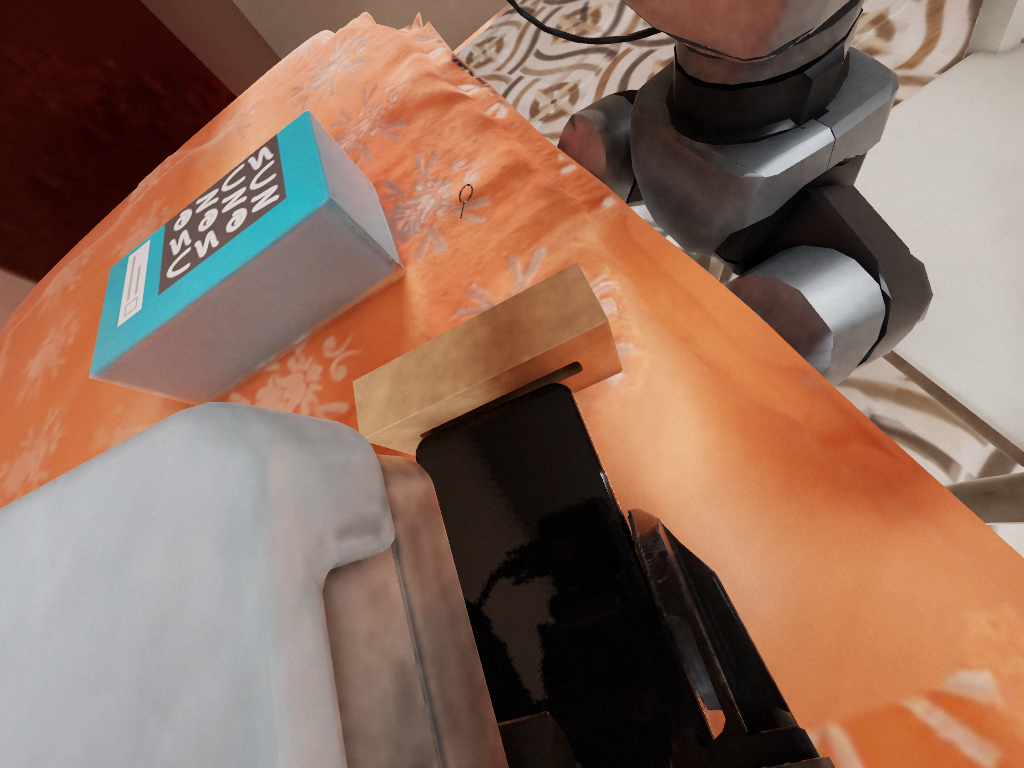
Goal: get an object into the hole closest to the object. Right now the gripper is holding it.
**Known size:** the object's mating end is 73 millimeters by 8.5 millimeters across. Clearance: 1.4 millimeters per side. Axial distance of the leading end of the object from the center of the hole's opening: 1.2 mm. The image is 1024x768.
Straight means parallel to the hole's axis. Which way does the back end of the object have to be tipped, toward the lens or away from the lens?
Toward the lens
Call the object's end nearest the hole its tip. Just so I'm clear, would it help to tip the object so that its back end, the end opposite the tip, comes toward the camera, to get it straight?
Yes
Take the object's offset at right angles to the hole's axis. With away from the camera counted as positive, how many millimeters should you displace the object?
-2.0 mm
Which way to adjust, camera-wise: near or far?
Near.
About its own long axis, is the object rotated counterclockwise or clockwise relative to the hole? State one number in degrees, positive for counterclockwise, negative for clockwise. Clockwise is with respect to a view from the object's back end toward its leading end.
-1
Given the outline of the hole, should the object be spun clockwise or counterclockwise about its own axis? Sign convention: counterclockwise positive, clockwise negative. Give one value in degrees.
1
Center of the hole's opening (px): [499, 403]
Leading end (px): [488, 412]
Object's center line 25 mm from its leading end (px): [504, 468]
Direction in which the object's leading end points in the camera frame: [-0.30, -0.87, 0.40]
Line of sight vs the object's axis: 69°
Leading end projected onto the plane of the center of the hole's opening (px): [487, 409]
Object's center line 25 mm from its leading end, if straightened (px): [504, 467]
